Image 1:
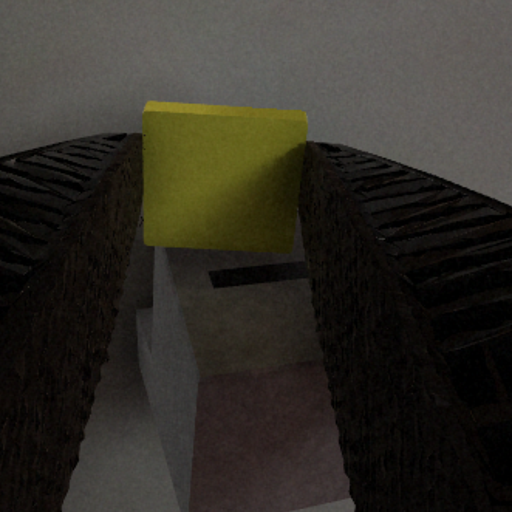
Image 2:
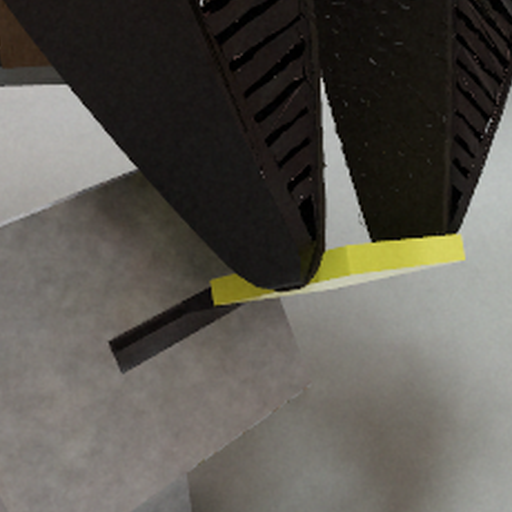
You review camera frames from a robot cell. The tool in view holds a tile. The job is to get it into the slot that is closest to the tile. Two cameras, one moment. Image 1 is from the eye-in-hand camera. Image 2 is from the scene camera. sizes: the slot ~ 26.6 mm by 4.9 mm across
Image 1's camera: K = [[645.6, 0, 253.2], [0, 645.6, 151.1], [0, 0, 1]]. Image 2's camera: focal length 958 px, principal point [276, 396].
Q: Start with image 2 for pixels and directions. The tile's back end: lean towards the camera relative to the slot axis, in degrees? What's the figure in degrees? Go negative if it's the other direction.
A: -1

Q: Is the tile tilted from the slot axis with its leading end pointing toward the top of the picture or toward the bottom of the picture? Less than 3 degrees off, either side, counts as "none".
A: none

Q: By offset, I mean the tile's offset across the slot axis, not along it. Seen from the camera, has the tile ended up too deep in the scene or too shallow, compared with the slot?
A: Too deep

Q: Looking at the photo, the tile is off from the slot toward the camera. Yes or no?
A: No

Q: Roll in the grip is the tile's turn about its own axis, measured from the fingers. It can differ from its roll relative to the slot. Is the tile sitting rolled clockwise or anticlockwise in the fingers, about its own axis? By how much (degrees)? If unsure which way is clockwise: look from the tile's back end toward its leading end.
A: 1 degree clockwise

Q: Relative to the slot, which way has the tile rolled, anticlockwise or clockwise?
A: Clockwise

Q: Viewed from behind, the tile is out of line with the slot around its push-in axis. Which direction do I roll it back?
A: Counterclockwise
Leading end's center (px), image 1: [218, 243]
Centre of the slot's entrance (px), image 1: [281, 271]
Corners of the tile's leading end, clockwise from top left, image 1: [146, 233], [291, 241], [292, 253], [143, 245]
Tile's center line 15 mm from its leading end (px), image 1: [222, 168]
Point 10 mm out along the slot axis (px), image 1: [288, 226]
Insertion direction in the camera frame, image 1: [-0.09, 0.88, 0.46]
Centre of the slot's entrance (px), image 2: [183, 320]
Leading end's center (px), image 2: [273, 285]
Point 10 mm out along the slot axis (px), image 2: [228, 311]
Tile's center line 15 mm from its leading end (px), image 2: [350, 267]
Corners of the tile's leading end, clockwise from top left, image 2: [207, 280], [327, 266], [331, 289], [212, 306]
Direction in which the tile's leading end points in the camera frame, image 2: [-0.70, 0.08, 0.71]
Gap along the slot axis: 7.4 mm
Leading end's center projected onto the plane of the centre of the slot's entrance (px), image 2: [239, 292]
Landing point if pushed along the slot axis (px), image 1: [215, 277]

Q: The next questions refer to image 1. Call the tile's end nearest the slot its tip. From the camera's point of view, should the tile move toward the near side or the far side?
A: Toward the far side.

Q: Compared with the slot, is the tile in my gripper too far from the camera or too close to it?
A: It's too close to the camera.
